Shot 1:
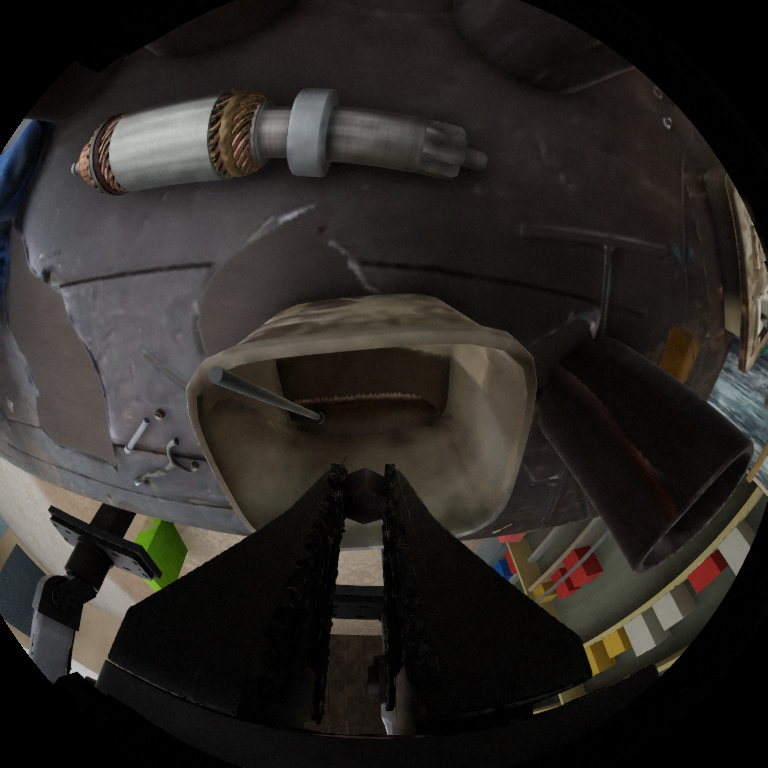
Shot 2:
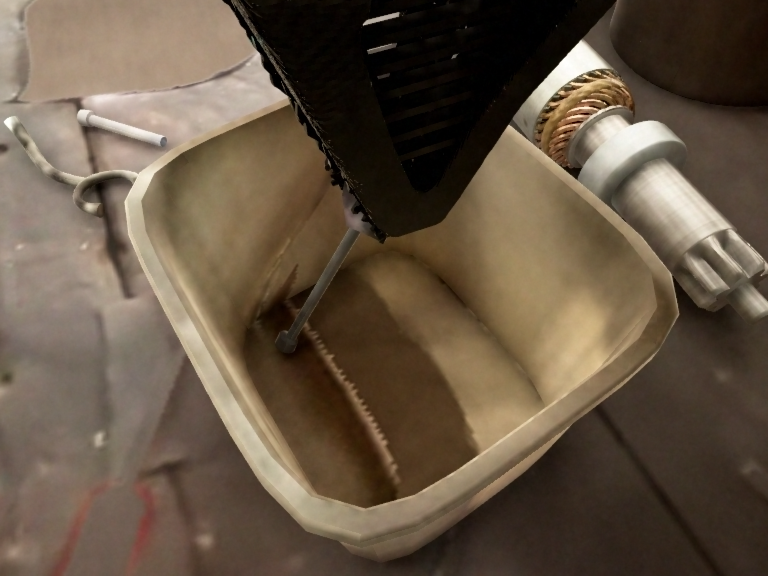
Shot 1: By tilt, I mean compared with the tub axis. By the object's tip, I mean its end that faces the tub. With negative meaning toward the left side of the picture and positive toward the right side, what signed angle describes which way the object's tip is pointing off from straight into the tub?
+4°

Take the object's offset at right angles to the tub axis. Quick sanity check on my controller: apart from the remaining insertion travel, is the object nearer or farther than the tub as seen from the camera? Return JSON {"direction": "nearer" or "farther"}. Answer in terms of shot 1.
{"direction": "nearer"}

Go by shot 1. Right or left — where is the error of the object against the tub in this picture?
Left

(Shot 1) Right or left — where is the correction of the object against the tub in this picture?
Right

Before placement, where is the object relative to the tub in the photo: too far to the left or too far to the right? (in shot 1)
It's too far to the left.
